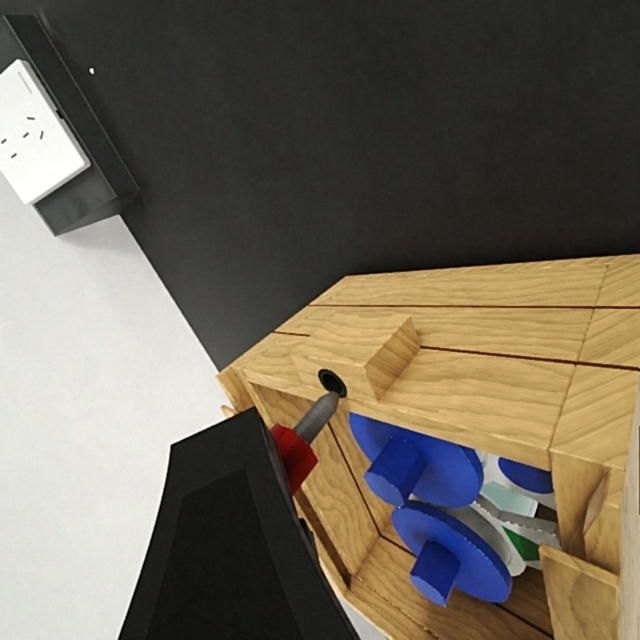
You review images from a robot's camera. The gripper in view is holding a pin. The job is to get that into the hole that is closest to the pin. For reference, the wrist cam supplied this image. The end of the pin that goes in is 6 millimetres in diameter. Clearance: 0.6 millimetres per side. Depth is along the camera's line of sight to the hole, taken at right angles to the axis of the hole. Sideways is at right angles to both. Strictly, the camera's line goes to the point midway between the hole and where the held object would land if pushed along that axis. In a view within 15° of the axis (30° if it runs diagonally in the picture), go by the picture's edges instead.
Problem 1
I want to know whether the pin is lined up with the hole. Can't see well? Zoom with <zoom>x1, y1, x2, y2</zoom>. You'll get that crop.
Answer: <zoom>260, 340, 420, 500</zoom>
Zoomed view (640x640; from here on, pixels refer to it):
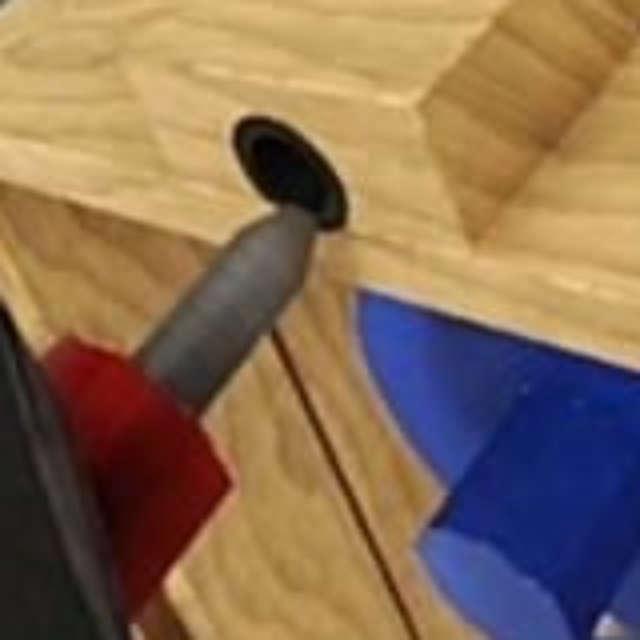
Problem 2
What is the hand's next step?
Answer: Tilt the pin's rear end 4° to the left, pivoting on its leading end. Shift the pin 3 mm to the left and 2 mm away from the viewer. Then slide it straight in.
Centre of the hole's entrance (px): [289, 174]
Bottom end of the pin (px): [302, 217]
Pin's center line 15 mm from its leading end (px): [171, 379]
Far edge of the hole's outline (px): [272, 192]
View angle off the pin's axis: 63°
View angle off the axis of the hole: 60°
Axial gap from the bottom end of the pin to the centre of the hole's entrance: 3 mm
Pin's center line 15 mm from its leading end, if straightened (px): [163, 367]
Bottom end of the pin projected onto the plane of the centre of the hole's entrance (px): [328, 189]
